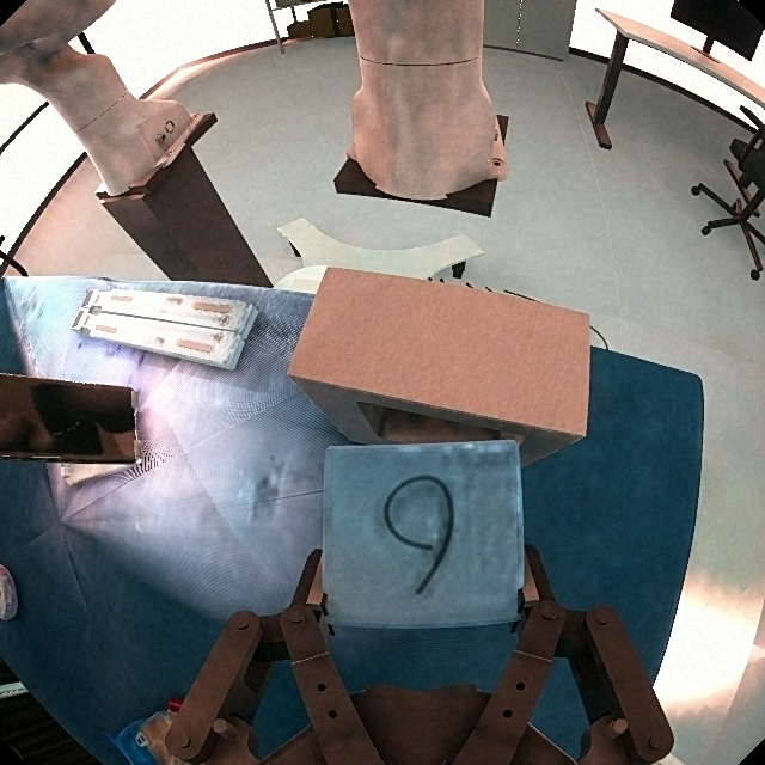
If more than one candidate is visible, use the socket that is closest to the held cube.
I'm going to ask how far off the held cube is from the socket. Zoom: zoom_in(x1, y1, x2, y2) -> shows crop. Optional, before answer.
zoom_in(200, 270, 640, 710)
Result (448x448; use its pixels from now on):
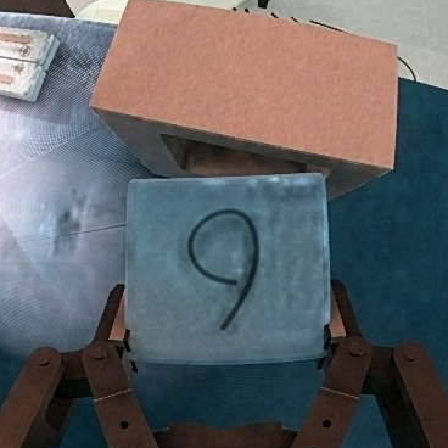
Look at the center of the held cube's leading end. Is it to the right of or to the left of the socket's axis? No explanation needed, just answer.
left
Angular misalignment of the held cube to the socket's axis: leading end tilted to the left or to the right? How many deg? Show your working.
Leading end at (227, 185)
50 mm back along its center line: (229, 299)
If it were straight, that would be at (198, 297)
The difference has a component of 29.8 px to the right
At about 2.36 px/mm, that's 29.8 / 2.36 = 12.6 mm
Its rear end leans asin(12.6 / 50) = 15° that way, so its leading end points to the left
Answer: 15 deg left
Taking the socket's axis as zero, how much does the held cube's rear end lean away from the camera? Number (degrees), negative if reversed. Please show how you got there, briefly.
If it were straight, the held cube would be seen about 81° from end-on
It's seen about 85° from end-on
Its rear end leans 85 - 81 = 4° further from the camera, so its leading end points nearer to the camera
Answer: 4
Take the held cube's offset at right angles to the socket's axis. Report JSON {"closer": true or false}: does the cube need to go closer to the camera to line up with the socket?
{"closer": false}
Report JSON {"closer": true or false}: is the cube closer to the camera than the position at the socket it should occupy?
{"closer": true}
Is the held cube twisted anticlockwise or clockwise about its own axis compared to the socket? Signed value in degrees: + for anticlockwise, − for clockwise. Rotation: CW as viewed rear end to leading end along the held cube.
0
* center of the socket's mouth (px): (243, 170)
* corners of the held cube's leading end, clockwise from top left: (126, 178), (326, 170), (291, 188), (162, 193)
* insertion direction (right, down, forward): [0.25, -0.92, 0.31]
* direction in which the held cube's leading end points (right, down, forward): [-0.01, -0.96, 0.29]
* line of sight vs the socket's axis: 78 deg
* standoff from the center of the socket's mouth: 11.9 mm
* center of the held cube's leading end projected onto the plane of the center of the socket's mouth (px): (233, 159)
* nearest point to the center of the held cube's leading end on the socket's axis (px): (238, 194)
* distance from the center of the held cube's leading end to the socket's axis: 18.9 mm
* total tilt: 15 deg
